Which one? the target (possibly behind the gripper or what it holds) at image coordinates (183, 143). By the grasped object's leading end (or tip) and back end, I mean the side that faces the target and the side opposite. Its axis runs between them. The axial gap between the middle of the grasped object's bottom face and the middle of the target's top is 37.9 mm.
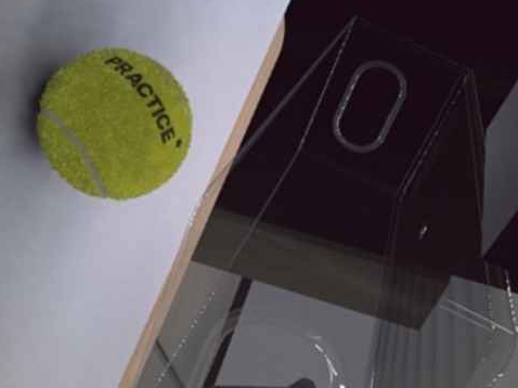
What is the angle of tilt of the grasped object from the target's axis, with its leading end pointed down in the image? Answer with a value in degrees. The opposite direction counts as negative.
-10
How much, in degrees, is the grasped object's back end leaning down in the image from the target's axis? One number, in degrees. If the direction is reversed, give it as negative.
10
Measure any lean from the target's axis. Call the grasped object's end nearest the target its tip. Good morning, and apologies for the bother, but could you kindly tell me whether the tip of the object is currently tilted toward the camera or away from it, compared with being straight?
Toward
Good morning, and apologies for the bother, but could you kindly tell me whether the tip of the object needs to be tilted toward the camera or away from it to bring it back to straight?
Away
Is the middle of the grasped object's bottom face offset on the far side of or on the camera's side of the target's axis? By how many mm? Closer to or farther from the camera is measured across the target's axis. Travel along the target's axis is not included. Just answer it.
11.3 mm to the far side
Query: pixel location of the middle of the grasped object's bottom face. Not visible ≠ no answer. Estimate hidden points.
(273, 163)
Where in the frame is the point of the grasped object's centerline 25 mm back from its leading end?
(325, 187)
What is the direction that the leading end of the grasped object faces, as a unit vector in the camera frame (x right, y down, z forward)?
[-0.90, -0.42, 0.10]
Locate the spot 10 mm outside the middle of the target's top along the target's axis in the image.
(205, 149)
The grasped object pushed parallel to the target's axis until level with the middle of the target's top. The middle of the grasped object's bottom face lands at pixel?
(193, 142)
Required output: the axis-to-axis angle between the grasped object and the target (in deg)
11
